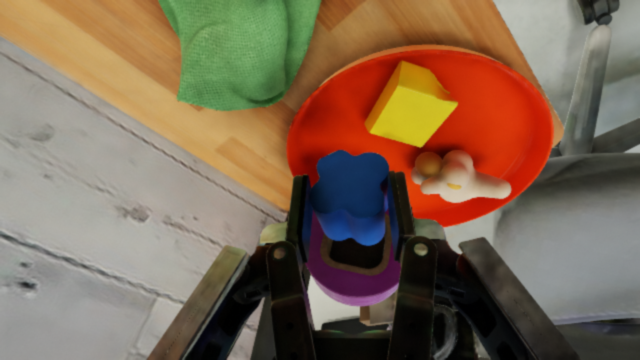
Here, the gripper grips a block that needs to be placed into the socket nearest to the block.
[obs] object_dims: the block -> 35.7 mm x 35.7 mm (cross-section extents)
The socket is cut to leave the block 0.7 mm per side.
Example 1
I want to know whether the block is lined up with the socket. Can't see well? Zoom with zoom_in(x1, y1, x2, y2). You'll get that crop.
zoom_in(270, 160, 430, 320)
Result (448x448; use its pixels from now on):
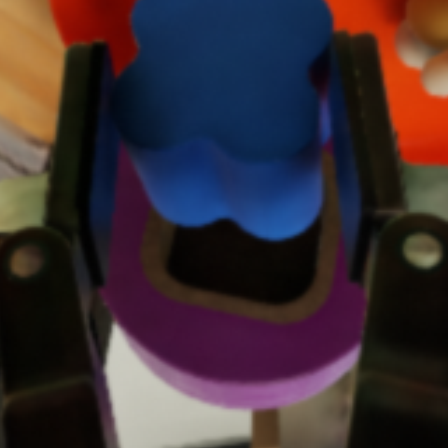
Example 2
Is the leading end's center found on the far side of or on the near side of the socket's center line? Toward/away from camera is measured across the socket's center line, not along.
Far side
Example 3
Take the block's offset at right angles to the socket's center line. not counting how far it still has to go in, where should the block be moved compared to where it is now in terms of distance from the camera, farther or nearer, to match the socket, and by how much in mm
nearer, 3.6 mm
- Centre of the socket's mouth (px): [243, 218]
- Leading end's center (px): [240, 151]
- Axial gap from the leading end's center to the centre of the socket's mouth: 32.5 mm
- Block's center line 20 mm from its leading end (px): [231, 109]
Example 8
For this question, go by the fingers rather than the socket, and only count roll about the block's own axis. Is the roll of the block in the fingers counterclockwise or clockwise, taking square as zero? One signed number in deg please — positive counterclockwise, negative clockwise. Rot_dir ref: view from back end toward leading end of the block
-12.1
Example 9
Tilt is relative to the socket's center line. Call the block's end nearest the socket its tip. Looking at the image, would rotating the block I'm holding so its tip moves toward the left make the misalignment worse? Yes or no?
No
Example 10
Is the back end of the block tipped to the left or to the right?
left
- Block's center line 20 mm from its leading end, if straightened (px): [240, 110]
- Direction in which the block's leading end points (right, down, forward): [0.18, 0.48, 0.86]
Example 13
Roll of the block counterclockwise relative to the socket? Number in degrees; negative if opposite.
1.3
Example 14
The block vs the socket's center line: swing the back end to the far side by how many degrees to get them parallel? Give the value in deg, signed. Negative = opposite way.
-0.3
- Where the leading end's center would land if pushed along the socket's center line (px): [241, 203]
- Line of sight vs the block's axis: 23.3°
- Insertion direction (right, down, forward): [0.10, 0.47, 0.87]
